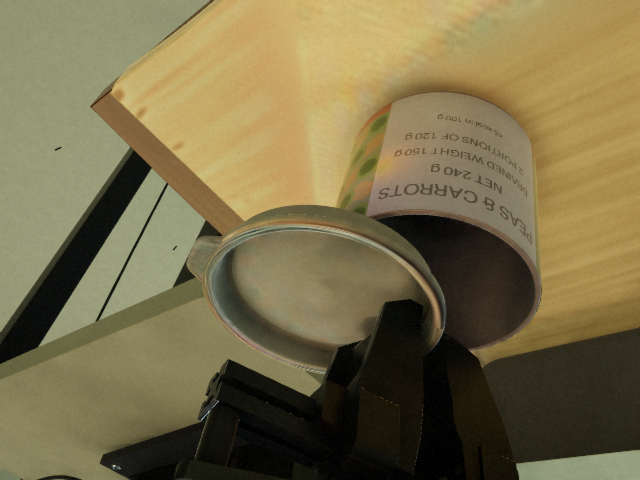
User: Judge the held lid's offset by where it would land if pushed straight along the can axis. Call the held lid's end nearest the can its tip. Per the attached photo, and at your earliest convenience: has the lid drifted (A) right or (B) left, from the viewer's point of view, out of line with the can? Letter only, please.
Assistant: B
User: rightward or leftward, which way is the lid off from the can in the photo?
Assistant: leftward
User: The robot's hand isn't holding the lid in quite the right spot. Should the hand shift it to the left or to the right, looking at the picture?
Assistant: It should shift it to the right.
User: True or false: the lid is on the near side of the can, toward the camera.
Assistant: True
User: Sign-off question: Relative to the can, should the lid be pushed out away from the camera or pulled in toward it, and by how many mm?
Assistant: Out away from the camera, 6.5 mm
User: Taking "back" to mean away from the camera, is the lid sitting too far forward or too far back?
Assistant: too far forward
